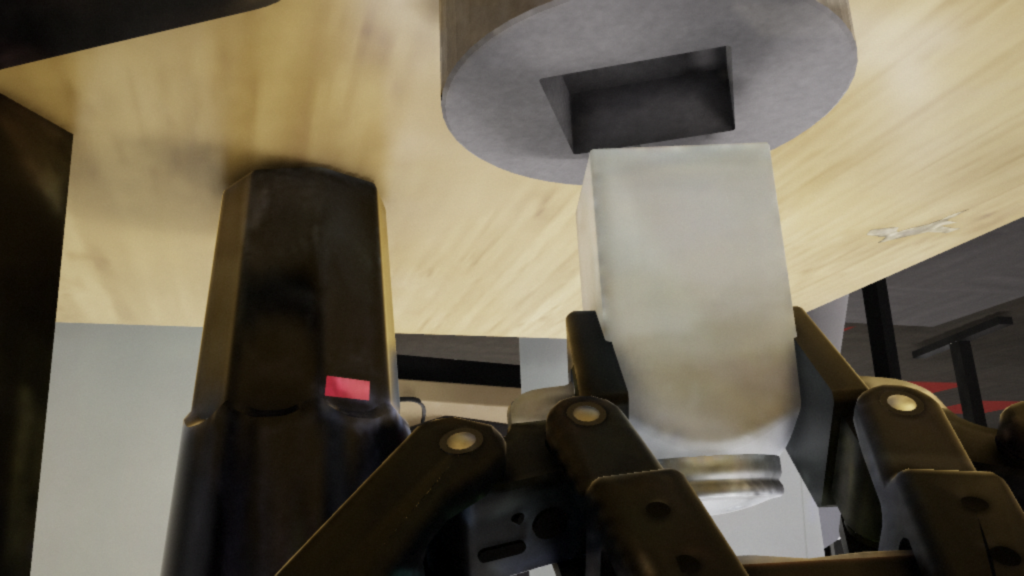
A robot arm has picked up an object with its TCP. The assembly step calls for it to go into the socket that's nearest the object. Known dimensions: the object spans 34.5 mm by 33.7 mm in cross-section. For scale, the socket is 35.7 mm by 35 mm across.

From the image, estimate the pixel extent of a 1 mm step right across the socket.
5.0
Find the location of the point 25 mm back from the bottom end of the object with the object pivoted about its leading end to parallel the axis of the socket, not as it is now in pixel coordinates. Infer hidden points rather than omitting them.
(675, 293)
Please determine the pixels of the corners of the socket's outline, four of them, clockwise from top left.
(538, 78), (731, 44), (735, 130), (573, 154)
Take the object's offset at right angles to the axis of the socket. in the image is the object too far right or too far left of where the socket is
too far right
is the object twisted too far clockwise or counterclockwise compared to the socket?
clockwise
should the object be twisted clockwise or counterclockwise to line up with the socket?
counterclockwise
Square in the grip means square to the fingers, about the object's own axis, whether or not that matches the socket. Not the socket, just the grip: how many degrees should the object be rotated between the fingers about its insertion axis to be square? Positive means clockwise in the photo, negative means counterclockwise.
-2°
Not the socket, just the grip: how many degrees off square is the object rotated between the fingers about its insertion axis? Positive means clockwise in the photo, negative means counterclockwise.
2°
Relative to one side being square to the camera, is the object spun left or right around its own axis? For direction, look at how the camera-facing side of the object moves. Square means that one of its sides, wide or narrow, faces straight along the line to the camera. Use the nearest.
right
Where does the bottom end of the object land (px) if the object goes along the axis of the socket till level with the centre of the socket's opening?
(658, 124)
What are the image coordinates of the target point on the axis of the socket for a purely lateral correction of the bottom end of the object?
(648, 162)
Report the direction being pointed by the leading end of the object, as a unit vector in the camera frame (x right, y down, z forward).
[-0.05, -0.96, 0.27]
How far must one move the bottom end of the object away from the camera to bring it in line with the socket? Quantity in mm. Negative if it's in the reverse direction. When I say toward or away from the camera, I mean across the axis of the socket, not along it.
-9
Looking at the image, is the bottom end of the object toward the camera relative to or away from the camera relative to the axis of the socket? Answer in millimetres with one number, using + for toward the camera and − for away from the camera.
-9
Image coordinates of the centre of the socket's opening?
(643, 106)
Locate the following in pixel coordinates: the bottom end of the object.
(663, 179)
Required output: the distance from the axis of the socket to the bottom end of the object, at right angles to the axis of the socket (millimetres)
9 mm
